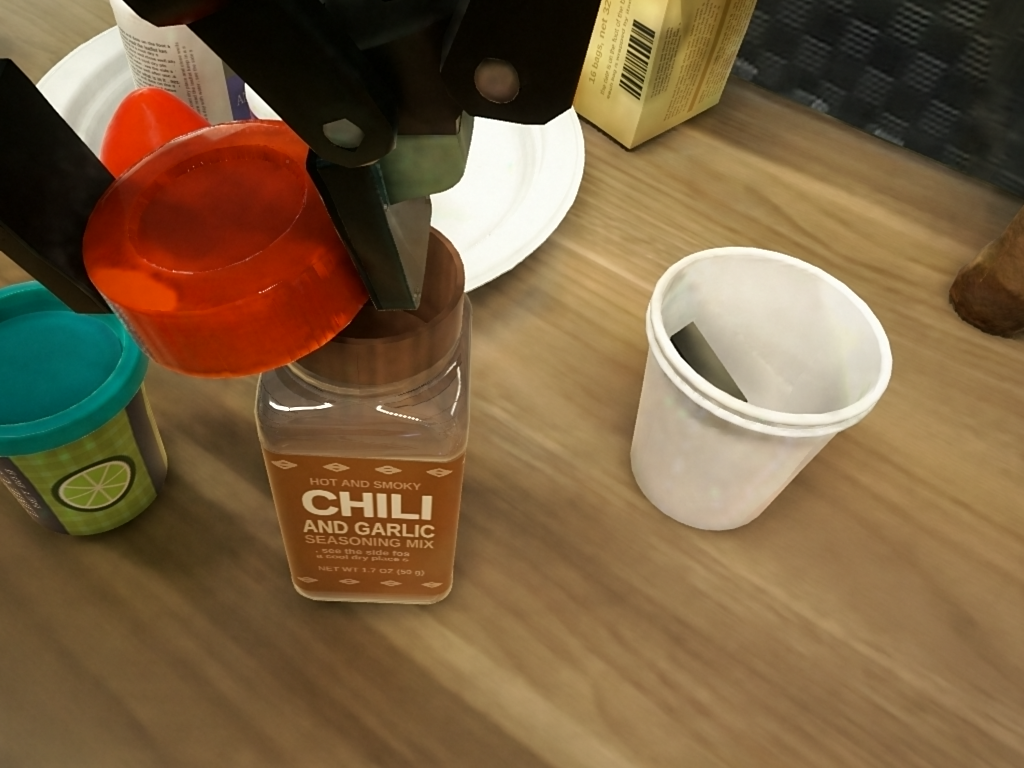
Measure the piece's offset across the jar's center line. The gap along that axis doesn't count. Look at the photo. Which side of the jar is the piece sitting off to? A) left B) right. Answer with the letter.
A

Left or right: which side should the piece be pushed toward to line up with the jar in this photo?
right

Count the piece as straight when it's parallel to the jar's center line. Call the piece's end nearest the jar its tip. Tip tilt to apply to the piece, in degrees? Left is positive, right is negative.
+13°

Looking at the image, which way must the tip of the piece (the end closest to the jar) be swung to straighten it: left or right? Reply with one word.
left

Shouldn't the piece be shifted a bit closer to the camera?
No

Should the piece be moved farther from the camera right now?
Yes

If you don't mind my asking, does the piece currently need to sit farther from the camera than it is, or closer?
farther
